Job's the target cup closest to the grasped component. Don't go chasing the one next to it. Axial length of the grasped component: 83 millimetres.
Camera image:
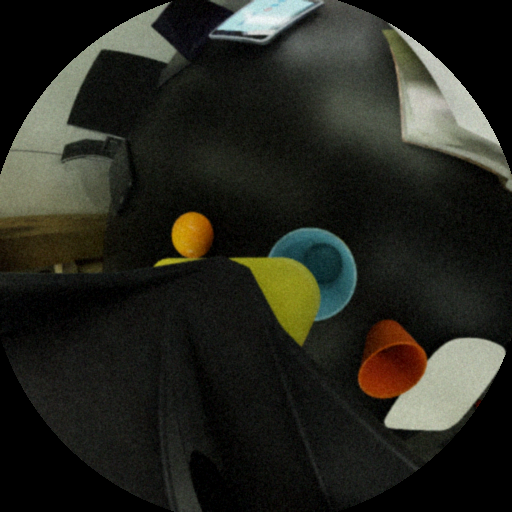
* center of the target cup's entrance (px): [308, 276]
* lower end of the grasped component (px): [285, 294]
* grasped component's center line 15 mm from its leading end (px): [274, 301]
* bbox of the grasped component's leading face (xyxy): [255, 257, 320, 327]
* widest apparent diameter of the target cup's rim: 88 px
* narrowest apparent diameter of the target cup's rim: 85 px
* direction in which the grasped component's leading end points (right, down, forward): [0.60, -0.14, 0.79]
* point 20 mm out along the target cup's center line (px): [302, 282]
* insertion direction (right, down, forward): [0.47, -0.09, 0.88]
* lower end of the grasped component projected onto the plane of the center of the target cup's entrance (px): [294, 286]
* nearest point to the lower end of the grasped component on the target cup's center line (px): [301, 282]
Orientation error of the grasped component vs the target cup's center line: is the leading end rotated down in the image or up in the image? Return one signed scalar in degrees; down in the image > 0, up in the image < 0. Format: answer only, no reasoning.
-3
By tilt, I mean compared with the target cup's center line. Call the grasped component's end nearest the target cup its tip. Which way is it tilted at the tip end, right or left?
right
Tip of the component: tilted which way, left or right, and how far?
9° to the right
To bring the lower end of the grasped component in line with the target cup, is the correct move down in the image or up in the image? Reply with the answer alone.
up
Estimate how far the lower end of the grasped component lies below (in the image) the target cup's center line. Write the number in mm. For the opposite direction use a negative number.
9.9
